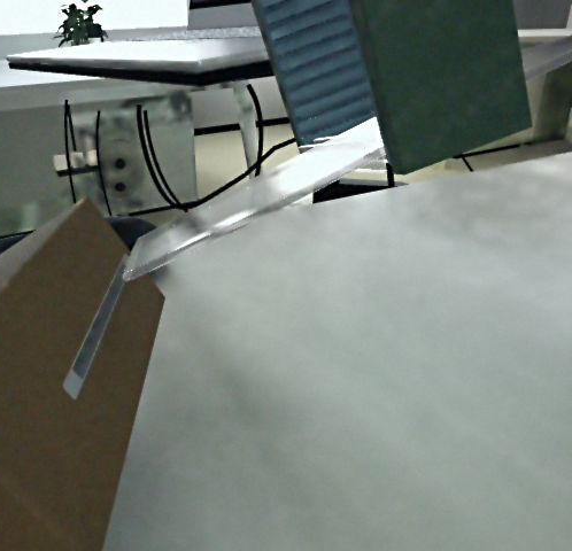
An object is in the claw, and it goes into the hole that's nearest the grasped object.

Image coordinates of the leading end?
[131, 256]
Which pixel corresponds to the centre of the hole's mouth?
[106, 309]
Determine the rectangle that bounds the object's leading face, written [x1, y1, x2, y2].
[121, 240, 138, 280]
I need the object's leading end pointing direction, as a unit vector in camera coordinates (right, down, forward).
[-0.90, 0.45, 0.02]
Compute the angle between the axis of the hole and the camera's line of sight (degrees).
63°
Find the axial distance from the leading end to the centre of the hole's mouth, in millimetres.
13.3 mm
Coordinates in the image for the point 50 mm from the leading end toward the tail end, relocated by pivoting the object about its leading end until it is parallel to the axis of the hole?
[326, 135]
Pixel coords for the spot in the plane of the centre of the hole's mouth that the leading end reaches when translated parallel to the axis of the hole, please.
[86, 284]
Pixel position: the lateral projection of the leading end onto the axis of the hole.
[150, 283]
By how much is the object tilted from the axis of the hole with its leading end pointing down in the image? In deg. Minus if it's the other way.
-5
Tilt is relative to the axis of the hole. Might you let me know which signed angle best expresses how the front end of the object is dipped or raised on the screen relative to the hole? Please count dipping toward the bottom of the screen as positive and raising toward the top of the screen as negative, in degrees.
-5°
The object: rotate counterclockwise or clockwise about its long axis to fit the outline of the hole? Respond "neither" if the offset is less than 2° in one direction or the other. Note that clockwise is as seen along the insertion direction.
counterclockwise
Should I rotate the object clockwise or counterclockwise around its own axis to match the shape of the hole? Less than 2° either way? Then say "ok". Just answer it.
counterclockwise
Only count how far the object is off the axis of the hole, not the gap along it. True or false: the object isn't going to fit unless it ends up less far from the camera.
False
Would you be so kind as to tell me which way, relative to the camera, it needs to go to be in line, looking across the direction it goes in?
Away from the camera
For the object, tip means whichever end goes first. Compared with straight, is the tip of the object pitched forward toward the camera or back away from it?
The tip is pitched forward toward the camera.
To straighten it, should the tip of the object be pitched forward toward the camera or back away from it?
The tip should be pitched back away from the camera.
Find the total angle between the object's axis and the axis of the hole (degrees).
15°
